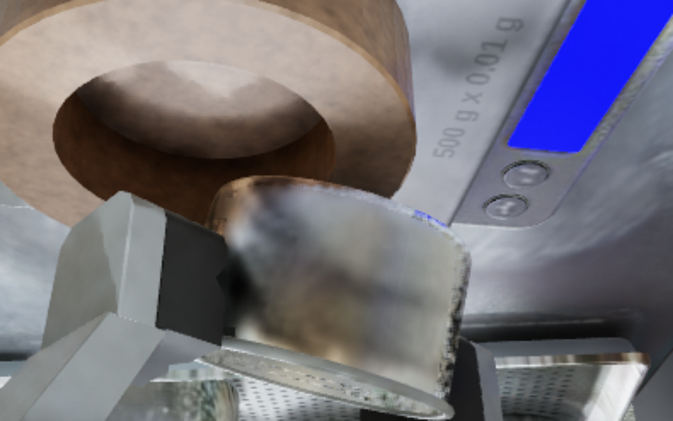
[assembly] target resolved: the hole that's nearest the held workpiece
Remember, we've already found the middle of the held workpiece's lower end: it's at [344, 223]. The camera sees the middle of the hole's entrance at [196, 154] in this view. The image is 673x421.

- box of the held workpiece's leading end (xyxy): [218, 171, 472, 266]
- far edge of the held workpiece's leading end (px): [340, 254]
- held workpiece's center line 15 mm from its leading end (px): [319, 320]
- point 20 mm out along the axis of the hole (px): [185, 270]
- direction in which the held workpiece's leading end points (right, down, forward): [0.25, -0.92, 0.30]
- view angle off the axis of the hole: 55°
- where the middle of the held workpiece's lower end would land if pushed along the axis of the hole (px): [343, 165]
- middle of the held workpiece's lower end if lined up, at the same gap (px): [191, 213]
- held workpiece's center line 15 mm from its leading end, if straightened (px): [345, 315]
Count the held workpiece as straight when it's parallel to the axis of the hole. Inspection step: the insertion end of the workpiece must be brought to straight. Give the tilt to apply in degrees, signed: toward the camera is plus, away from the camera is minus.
-16°
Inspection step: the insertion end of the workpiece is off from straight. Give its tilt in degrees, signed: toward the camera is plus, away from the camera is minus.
16°
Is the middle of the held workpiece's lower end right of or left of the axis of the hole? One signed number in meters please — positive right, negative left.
0.0226
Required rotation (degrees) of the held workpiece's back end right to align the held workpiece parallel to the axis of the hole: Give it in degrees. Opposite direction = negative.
13
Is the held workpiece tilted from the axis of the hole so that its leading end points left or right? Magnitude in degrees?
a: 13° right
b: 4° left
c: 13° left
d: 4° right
a
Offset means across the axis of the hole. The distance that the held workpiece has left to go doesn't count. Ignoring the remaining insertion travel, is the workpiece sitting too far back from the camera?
Yes.
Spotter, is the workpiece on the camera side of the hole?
No
